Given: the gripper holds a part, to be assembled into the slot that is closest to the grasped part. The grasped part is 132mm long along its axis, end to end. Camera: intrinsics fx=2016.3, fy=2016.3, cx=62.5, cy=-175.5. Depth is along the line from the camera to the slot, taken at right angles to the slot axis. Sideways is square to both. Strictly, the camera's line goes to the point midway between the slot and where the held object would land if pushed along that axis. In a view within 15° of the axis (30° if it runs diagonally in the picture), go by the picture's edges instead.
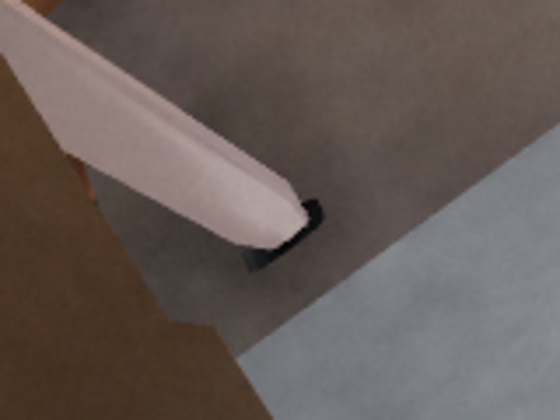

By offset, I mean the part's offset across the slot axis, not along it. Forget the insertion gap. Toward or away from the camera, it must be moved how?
Away from the camera

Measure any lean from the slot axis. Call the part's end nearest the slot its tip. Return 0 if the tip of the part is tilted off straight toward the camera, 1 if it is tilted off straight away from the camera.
1

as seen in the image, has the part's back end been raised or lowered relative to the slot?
it's been lowered.
